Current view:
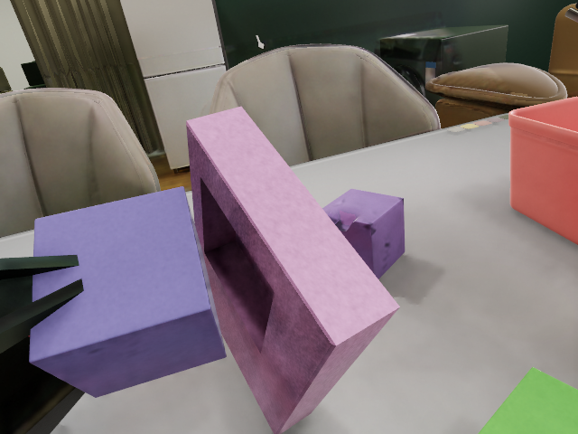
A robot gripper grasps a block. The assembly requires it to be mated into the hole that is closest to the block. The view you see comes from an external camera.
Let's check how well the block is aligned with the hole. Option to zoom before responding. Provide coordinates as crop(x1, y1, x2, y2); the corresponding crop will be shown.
crop(0, 20, 300, 320)
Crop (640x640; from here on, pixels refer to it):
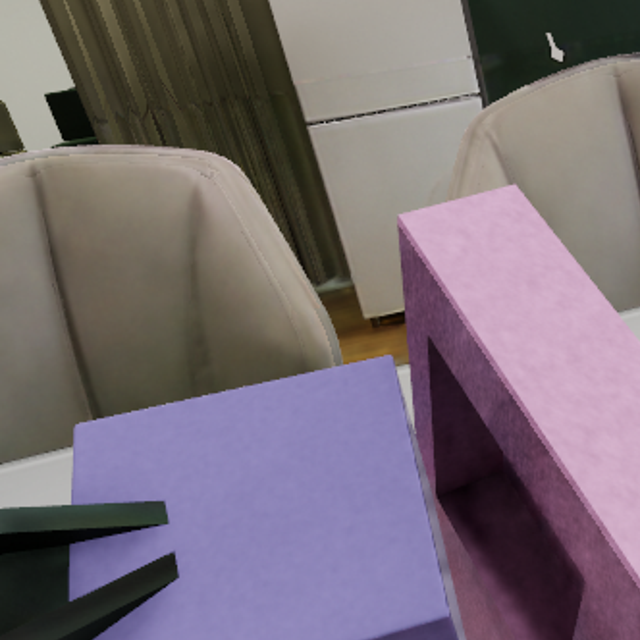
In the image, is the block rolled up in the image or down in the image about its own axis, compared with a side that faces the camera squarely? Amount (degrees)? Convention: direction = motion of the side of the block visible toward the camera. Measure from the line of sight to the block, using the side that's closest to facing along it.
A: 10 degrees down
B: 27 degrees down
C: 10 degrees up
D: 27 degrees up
D
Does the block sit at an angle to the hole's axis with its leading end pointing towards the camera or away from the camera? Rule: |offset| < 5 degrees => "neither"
towards
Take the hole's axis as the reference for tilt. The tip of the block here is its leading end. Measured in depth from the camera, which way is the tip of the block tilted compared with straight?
Toward the camera
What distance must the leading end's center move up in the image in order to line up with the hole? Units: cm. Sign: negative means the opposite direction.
-0.24
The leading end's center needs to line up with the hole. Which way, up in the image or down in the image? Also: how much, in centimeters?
down, 0.24 cm
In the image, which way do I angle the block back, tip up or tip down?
Tip up
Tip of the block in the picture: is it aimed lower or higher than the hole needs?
lower
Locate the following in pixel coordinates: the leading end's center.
(440, 543)
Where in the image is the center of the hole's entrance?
(495, 530)
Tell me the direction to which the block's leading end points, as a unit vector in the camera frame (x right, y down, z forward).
[0.95, -0.23, 0.20]
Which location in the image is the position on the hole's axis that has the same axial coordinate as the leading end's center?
(445, 552)
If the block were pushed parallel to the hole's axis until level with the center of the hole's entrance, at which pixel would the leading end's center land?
(489, 521)
